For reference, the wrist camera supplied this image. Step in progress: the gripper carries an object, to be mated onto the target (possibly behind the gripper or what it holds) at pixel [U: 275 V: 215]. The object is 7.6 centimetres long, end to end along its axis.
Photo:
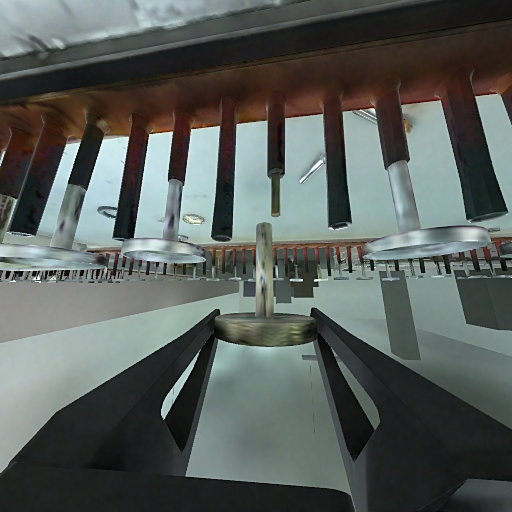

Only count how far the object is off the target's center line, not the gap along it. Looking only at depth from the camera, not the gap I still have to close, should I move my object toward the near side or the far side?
Toward the far side.
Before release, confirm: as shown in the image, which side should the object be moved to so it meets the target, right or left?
Right
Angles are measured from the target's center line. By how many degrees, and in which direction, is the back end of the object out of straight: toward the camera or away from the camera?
5°, toward the camera
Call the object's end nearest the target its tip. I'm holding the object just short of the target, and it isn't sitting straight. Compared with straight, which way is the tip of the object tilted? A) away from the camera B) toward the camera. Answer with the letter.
A
